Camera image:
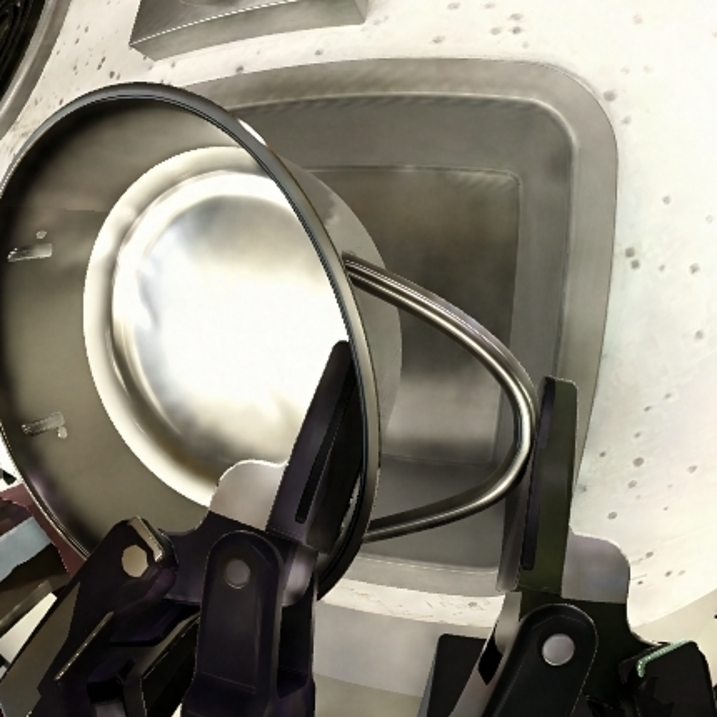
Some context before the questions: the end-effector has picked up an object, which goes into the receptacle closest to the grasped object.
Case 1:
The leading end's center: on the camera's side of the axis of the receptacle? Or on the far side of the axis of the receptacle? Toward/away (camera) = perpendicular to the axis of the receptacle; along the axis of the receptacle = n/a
Camera's side

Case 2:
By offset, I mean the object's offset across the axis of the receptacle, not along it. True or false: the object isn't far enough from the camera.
True

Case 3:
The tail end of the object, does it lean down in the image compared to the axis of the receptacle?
Yes

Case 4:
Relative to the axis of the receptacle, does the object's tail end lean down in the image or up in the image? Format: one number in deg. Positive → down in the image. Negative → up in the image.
2
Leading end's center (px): x=230, y=336
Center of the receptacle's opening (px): x=215, y=336
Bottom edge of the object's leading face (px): x=284, y=477
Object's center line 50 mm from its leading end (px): x=124, y=381
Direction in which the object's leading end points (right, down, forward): [0.12, -0.23, 0.97]
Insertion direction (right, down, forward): [0.13, -0.20, 0.97]
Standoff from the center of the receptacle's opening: 3.9 mm
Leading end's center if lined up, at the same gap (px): x=209, y=338
